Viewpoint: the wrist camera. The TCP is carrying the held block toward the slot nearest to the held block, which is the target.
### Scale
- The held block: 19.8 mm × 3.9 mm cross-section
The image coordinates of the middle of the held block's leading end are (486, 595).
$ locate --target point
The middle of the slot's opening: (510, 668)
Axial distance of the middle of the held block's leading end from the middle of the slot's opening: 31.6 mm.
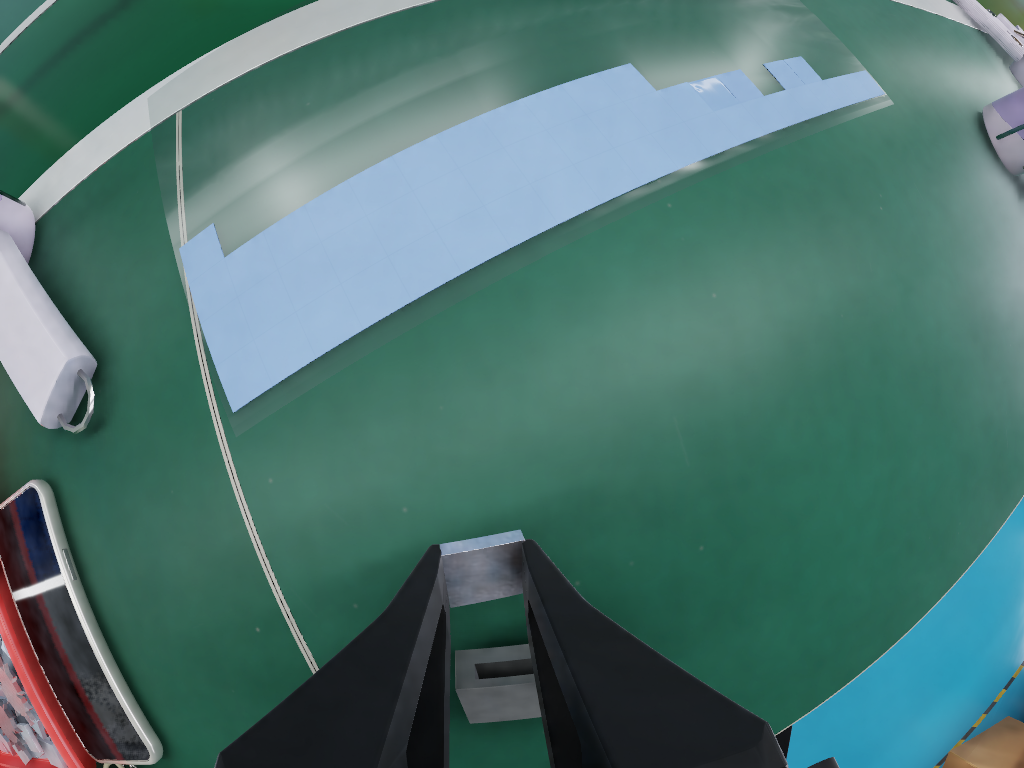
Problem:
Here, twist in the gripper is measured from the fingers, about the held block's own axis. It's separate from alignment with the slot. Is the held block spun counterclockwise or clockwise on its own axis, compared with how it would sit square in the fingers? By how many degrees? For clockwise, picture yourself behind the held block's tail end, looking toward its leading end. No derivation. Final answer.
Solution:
Counterclockwise, 10.5 degrees
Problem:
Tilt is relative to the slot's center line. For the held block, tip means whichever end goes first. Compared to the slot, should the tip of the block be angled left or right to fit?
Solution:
Right.
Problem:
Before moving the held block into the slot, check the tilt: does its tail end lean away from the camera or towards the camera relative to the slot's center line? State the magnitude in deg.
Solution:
Away, 1.4 degrees
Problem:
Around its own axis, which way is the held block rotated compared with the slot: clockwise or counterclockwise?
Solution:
Counterclockwise
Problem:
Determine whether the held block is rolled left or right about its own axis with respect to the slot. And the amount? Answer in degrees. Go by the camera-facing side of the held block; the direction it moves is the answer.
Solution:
Right, 10.6 degrees
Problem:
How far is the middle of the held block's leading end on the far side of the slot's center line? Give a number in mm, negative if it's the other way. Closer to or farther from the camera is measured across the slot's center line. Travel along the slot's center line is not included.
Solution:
6.0
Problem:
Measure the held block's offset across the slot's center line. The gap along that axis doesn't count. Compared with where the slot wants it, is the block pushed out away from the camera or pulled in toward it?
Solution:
Pushed out
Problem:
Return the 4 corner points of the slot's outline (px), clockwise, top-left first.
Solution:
(474, 663), (545, 656), (547, 671), (475, 679)
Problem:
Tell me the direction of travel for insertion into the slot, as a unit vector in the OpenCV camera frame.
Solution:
[0.08, 0.89, 0.44]
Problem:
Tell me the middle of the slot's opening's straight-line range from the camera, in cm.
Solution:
14.6 cm
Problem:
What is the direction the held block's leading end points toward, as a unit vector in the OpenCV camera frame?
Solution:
[0.02, 0.91, 0.42]
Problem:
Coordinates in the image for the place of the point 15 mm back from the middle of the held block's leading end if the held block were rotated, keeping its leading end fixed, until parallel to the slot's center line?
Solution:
(479, 558)
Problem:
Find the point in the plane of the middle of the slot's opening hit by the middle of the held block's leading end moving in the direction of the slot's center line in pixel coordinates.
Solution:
(498, 654)
